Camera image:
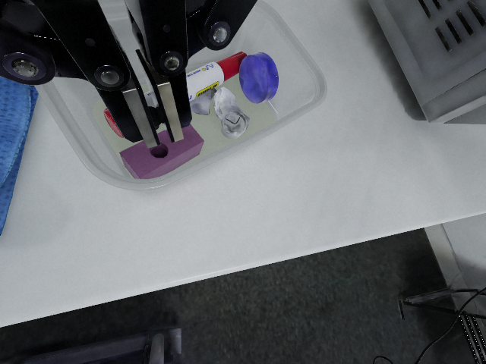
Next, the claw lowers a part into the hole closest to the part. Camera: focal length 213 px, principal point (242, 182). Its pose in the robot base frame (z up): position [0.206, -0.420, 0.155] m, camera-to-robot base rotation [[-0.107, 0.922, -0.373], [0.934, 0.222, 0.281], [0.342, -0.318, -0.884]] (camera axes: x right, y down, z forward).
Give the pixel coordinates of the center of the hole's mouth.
(158, 150)

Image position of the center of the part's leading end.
(153, 126)

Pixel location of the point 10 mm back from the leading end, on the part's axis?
(151, 116)

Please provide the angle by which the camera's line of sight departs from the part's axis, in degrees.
30°

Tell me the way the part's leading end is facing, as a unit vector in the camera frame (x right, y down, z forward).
[-0.26, 0.27, 0.93]

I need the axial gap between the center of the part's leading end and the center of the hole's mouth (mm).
19.9 mm

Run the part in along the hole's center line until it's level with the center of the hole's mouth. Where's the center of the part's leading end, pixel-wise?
(154, 143)

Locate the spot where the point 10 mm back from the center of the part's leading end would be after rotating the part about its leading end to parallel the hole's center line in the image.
(152, 115)

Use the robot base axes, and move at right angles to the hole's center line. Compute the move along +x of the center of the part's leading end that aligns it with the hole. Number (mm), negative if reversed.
+3.8

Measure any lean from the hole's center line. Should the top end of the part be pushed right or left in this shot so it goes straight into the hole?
Right.

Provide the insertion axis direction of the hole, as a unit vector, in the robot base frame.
[0.00, 0.00, -1.00]

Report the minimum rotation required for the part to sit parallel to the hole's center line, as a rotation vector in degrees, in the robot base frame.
[-4, -4, 0]

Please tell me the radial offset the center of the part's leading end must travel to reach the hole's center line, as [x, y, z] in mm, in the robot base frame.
[3.8, 3.7, 0.0]

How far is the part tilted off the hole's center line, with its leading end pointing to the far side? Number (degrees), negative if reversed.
+3

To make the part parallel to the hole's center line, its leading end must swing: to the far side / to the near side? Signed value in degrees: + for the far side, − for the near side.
-3

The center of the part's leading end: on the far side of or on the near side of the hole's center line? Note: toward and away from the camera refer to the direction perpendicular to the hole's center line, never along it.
Far side

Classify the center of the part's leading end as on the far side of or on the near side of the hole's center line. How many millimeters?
Far side, 4.7 mm
